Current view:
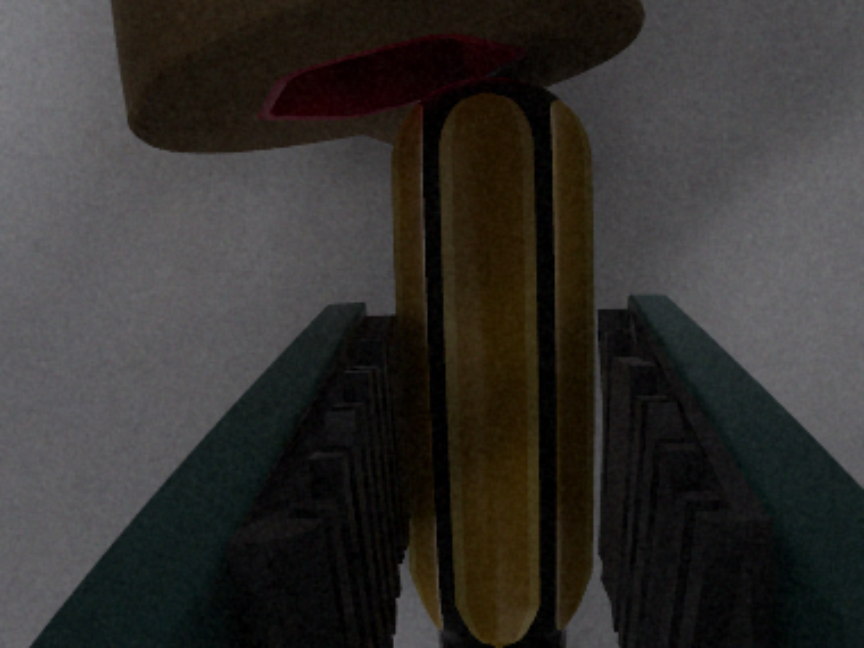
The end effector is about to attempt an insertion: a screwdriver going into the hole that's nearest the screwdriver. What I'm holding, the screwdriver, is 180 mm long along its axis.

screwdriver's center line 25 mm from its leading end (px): (495, 317)
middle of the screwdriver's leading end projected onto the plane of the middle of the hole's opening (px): (488, 76)
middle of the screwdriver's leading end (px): (489, 82)
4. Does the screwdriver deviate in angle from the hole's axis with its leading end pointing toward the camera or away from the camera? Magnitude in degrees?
away, 1°
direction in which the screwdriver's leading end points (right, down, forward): [-0.02, -0.97, -0.22]
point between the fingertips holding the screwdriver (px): (500, 410)
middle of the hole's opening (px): (389, 82)
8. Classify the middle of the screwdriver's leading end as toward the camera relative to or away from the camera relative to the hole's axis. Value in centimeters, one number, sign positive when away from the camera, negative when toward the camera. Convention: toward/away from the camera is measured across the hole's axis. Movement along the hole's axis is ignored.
0.64
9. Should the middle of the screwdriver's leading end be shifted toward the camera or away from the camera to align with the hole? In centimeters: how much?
toward, 0.64 cm
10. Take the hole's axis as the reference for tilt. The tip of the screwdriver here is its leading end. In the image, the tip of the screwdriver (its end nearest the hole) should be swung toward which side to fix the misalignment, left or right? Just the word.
left
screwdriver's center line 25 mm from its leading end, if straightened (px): (537, 312)
